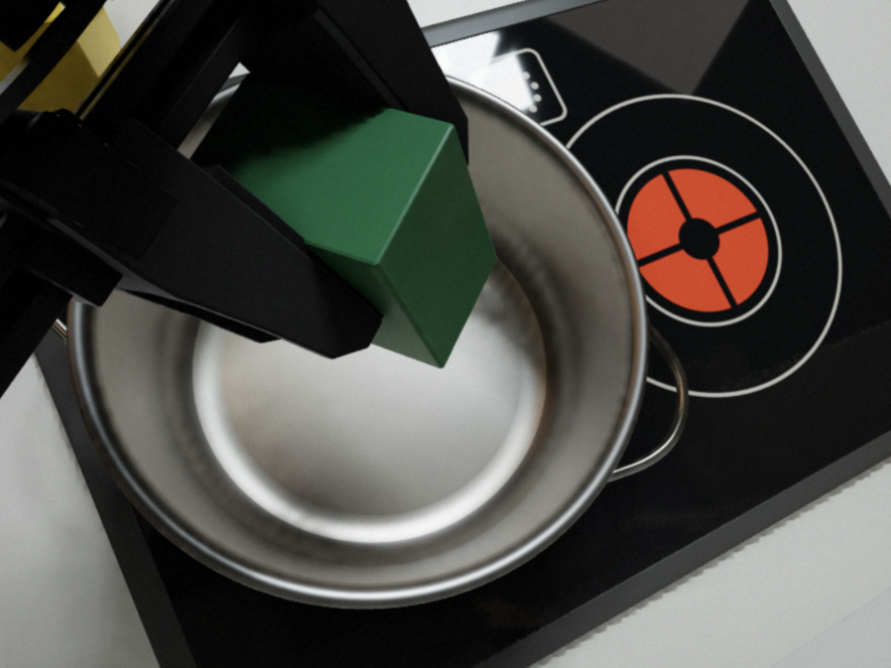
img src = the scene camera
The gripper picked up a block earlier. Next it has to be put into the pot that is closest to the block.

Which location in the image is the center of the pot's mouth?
(384, 311)
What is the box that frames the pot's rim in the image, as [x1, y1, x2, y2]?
[83, 71, 638, 593]
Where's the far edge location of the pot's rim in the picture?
(405, 74)
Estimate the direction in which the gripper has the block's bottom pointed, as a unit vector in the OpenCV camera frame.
[0.15, 0.36, 0.92]
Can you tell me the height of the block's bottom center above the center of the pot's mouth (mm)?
10.9 mm
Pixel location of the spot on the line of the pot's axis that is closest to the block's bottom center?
(385, 293)
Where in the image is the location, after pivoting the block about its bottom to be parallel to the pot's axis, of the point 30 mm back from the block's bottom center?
(393, 218)
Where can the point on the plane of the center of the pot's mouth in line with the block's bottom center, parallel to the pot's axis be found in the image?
(385, 302)
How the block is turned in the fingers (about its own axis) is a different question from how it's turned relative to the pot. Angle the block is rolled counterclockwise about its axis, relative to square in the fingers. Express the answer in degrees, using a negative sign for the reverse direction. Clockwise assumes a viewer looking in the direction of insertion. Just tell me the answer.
1
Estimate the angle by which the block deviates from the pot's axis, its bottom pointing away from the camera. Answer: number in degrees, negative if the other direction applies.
-8
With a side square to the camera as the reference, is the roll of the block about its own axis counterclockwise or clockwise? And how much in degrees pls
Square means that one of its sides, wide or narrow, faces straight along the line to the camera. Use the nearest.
Counterclockwise, 34°
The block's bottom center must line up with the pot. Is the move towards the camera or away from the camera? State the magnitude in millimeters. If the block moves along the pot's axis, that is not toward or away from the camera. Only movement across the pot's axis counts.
Towards, 2.0 mm
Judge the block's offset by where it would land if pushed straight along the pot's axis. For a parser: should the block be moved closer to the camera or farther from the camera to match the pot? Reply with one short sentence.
It should be moved closer to the camera.
